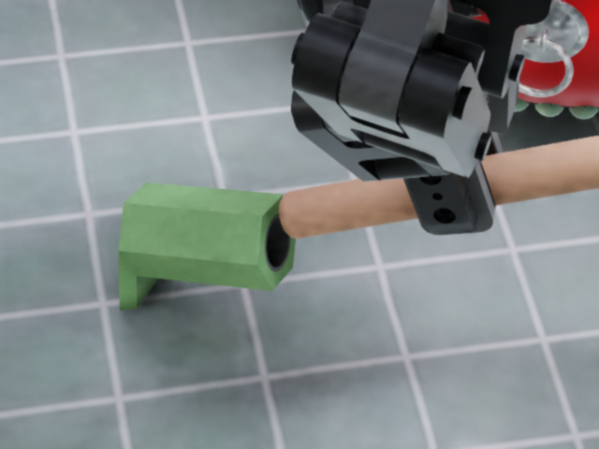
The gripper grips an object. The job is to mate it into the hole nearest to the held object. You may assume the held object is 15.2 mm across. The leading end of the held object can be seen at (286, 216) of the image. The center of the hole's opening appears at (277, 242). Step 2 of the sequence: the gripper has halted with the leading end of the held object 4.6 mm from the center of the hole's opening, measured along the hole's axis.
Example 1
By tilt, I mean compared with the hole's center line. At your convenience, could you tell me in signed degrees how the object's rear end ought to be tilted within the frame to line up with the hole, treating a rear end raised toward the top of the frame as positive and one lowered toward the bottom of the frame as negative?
-14°
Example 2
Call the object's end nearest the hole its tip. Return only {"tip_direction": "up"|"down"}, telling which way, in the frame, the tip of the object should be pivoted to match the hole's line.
{"tip_direction": "up"}
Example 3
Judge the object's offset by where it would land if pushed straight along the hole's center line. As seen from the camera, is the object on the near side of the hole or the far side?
near
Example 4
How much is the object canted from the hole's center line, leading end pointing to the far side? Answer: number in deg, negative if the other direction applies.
1
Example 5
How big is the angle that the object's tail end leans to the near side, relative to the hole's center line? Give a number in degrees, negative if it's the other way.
1
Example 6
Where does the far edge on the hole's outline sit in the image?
(288, 243)
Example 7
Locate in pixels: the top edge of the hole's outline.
(280, 217)
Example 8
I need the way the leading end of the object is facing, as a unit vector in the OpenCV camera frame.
[-0.89, 0.15, 0.43]
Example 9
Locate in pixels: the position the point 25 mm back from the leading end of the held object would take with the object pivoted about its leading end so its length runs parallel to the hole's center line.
(359, 223)
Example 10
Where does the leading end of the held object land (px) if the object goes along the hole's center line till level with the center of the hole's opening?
(272, 215)
